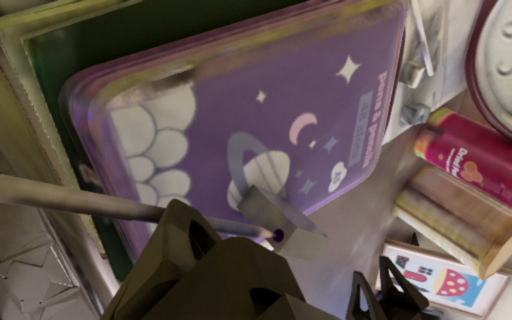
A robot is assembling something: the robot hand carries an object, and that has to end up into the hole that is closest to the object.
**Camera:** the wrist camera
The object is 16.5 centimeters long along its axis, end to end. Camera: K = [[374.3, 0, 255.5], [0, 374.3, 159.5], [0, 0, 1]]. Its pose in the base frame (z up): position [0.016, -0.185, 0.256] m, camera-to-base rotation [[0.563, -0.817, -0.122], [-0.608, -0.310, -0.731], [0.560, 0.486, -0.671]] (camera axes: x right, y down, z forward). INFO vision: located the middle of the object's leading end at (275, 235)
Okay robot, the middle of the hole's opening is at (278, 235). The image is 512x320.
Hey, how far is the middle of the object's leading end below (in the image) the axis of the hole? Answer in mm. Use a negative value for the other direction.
0.4
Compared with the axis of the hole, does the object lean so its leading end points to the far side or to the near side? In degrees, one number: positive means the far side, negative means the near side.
7
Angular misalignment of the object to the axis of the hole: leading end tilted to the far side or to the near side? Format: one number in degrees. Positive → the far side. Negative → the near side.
7
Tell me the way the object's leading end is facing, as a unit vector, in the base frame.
[-0.01, -0.99, -0.13]
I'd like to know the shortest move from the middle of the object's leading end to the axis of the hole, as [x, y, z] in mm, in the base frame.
[0.2, 0.0, -0.4]
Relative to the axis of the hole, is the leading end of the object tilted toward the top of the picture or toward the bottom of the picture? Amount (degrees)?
Up, 3°
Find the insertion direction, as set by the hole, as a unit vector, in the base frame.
[0.00, -1.00, 0.00]
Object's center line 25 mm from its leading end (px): (255, 232)
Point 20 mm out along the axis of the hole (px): (259, 230)
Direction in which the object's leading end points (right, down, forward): [0.52, 0.25, 0.82]
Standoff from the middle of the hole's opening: 2.9 mm
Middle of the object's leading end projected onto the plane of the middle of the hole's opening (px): (278, 236)
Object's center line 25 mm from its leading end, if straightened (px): (251, 228)
